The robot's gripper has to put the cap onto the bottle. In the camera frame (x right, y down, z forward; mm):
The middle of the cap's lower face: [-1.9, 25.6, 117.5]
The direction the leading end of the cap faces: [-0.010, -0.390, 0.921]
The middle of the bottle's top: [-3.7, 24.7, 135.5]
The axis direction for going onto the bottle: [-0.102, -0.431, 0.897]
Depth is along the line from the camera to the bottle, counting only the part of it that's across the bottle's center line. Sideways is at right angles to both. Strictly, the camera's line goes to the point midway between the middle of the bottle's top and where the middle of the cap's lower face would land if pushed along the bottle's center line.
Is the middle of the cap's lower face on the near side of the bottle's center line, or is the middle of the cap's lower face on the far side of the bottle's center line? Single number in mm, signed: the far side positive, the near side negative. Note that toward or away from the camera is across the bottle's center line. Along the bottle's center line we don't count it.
-6.9
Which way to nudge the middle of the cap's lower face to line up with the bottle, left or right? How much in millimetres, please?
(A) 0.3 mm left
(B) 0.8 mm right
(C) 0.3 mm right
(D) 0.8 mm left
D
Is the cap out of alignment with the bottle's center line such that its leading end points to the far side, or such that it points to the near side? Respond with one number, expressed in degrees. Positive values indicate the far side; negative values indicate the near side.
3
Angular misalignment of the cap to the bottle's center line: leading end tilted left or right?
Right
